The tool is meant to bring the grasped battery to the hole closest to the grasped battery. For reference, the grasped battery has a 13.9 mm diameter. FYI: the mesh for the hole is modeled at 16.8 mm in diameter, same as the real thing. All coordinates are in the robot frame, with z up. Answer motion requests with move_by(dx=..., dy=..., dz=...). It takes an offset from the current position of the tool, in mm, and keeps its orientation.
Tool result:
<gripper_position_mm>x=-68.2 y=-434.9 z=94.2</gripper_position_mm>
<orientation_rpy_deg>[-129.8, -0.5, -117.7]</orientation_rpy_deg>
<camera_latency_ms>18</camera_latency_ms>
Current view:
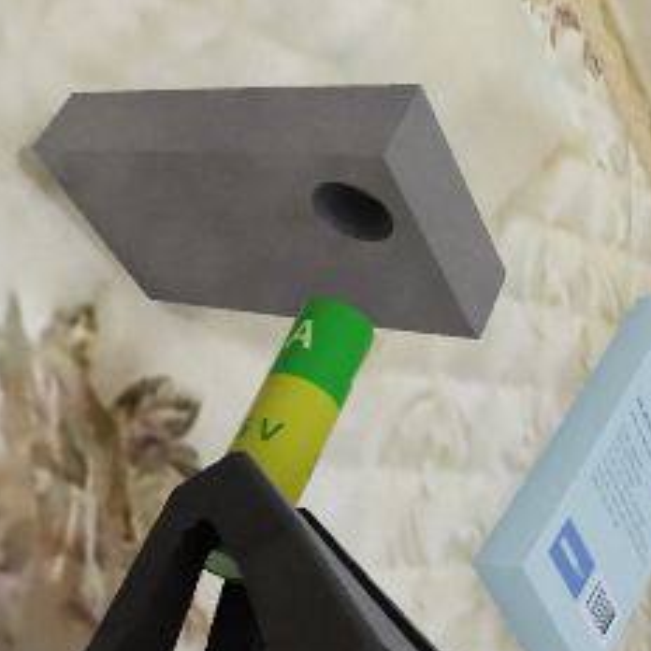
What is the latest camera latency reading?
18 ms
